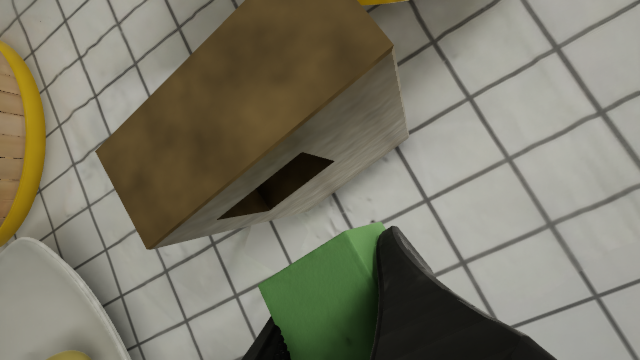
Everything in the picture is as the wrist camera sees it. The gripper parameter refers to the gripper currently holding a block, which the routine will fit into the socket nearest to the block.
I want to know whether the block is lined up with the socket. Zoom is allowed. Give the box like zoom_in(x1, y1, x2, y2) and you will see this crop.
zoom_in(130, 60, 430, 360)
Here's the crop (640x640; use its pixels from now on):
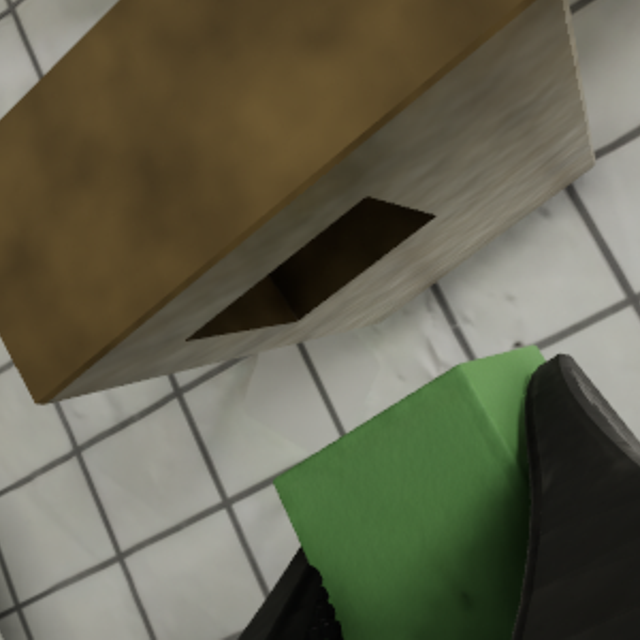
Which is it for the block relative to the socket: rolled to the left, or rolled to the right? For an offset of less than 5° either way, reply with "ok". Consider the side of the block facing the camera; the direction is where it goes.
left
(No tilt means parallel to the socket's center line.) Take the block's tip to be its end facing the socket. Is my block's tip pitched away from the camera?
Yes.
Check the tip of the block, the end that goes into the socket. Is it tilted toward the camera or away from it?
Away from it
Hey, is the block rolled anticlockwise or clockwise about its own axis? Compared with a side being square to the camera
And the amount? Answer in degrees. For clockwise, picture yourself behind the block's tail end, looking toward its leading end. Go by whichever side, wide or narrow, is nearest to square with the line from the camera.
27° anticlockwise
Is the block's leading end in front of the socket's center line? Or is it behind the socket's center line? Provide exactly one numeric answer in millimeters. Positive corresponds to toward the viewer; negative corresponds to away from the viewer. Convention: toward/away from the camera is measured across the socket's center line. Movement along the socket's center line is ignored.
+0.4
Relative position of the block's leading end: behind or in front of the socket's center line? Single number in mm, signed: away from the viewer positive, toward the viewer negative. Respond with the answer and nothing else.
-0.4
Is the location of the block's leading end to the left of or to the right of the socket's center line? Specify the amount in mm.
0.3 mm right
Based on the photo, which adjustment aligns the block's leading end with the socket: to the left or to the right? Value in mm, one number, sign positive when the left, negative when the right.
+0.3
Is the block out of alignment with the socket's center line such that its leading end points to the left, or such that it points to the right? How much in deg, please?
5° right
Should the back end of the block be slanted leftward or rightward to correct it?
It should be slanted rightward.
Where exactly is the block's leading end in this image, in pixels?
(415, 404)
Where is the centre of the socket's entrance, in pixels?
(325, 271)
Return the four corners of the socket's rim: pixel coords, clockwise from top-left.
(183, 341), (366, 195), (437, 215), (298, 321)
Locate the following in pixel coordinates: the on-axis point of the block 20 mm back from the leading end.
(481, 528)
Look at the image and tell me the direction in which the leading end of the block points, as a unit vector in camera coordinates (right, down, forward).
[-0.47, -0.83, 0.28]
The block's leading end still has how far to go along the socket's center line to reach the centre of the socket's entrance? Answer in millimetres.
25.7 mm
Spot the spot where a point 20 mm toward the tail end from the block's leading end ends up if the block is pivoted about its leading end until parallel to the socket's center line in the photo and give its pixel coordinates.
(490, 519)
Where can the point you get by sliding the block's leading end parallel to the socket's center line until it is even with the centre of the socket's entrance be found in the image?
(327, 269)
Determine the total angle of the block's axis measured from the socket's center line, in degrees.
7
